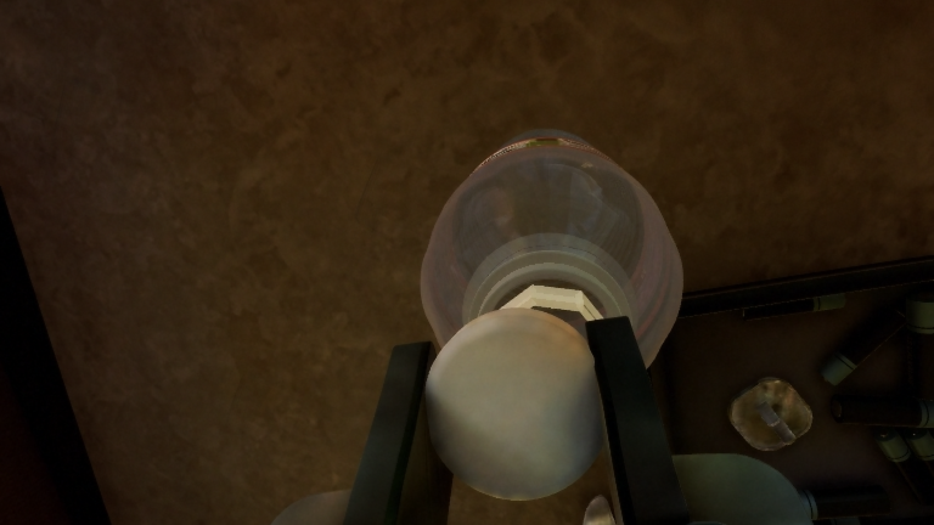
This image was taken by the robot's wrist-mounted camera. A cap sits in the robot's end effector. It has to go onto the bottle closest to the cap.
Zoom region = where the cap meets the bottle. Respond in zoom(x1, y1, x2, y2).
zoom(400, 170, 740, 510)
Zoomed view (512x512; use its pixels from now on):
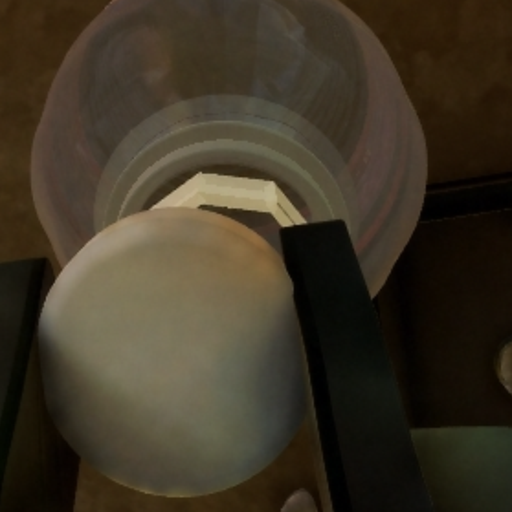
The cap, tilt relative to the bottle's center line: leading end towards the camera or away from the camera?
away
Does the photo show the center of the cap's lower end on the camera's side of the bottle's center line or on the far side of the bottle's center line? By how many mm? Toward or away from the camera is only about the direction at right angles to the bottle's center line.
far side, 3 mm
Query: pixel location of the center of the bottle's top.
[225, 283]
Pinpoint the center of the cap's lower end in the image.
[178, 335]
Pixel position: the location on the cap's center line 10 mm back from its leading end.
[172, 359]
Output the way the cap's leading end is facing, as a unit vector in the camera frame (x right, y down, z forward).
[0.14, -0.01, 0.99]
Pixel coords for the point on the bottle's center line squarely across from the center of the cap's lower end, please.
[226, 313]
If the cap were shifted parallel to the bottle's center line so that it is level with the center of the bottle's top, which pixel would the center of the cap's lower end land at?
[180, 304]
